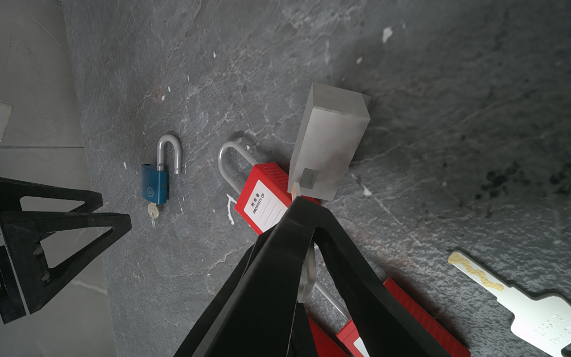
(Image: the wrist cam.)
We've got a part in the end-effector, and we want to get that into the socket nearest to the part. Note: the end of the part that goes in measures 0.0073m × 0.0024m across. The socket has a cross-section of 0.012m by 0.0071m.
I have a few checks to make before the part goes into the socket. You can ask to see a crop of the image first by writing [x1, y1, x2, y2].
[240, 120, 340, 220]
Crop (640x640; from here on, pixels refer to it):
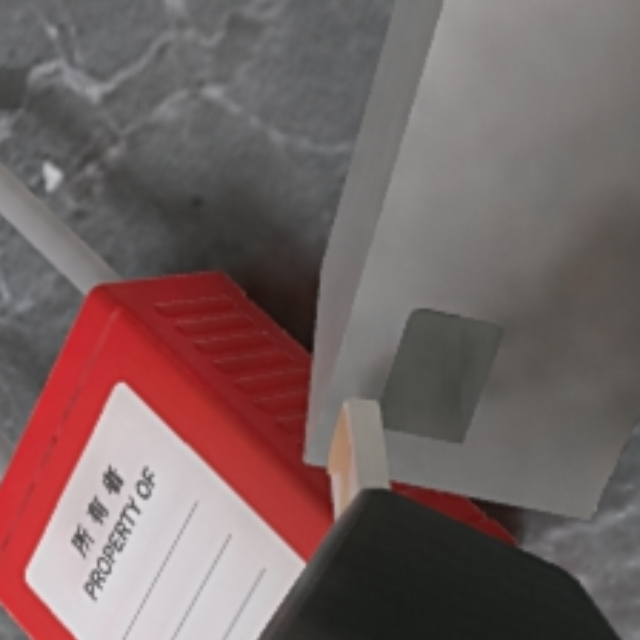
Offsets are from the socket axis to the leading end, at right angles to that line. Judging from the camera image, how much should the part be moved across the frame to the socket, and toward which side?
6.2 mm toward the right
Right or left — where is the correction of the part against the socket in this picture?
Right
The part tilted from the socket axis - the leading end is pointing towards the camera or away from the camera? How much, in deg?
away, 1.2°
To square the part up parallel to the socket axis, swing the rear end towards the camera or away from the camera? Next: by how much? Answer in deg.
away, 1.2°
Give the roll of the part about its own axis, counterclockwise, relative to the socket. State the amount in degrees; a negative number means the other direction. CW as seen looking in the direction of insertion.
1.0
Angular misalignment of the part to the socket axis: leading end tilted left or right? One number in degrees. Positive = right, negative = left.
-6.5
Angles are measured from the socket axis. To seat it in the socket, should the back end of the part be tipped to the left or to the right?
left
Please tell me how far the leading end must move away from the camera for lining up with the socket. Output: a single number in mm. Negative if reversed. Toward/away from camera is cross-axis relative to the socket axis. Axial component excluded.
-2.3
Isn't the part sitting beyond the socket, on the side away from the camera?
Yes
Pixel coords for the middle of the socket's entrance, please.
x=437, y=377
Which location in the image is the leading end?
x=352, y=422
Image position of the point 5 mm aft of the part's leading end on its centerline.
x=357, y=468
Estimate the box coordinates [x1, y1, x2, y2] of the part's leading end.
[326, 384, 377, 459]
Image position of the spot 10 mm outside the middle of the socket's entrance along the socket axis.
x=437, y=470
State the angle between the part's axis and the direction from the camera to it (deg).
40.7°
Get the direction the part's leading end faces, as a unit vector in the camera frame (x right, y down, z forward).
[-0.04, -0.63, 0.78]
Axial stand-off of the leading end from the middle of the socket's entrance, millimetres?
2.8 mm
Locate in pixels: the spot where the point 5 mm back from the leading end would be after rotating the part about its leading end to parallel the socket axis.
x=349, y=469
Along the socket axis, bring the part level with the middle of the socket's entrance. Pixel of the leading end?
x=353, y=398
